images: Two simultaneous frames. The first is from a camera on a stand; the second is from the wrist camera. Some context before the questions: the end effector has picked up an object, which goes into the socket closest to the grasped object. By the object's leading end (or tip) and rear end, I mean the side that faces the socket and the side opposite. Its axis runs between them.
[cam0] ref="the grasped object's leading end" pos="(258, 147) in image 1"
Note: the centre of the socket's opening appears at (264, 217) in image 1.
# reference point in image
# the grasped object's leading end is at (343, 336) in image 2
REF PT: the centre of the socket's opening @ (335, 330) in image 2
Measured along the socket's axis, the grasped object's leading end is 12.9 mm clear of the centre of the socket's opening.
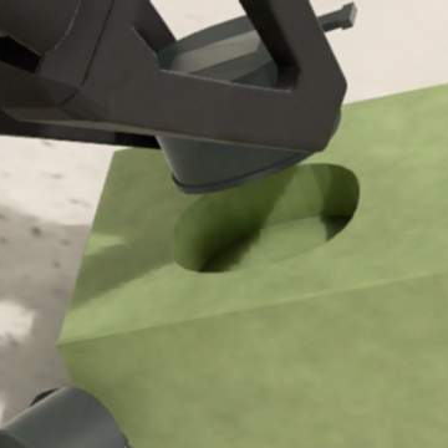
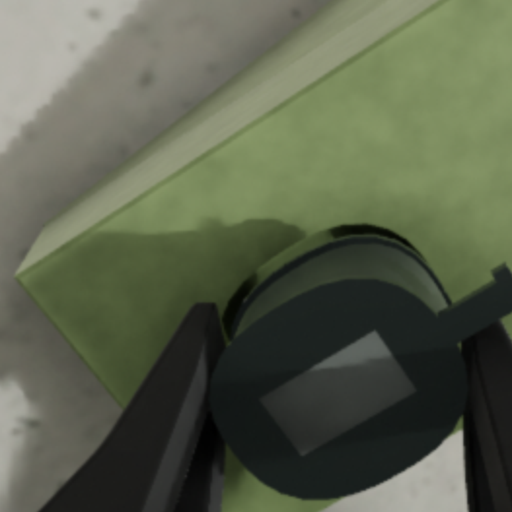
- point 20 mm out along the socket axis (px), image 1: (231, 129)
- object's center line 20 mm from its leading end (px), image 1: (215, 55)
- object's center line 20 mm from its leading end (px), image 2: (337, 393)
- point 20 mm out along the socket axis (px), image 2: (347, 384)
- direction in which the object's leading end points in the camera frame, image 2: [0.06, -0.36, 0.93]
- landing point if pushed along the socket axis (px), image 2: (336, 305)
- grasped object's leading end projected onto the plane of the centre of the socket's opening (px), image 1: (279, 203)

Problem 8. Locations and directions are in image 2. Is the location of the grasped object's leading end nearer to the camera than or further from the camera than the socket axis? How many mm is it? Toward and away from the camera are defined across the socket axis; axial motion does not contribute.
nearer, 4.3 mm

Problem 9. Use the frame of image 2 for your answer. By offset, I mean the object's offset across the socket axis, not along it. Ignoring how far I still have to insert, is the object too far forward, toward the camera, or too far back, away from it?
It's too far forward.

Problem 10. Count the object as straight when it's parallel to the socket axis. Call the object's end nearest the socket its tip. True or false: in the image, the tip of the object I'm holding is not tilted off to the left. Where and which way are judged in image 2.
True

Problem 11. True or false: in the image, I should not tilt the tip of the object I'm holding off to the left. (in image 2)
False

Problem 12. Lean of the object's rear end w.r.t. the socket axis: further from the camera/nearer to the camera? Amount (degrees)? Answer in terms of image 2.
nearer, 3°

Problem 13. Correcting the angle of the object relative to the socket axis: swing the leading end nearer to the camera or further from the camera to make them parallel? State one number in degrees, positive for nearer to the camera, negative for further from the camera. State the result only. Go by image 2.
3
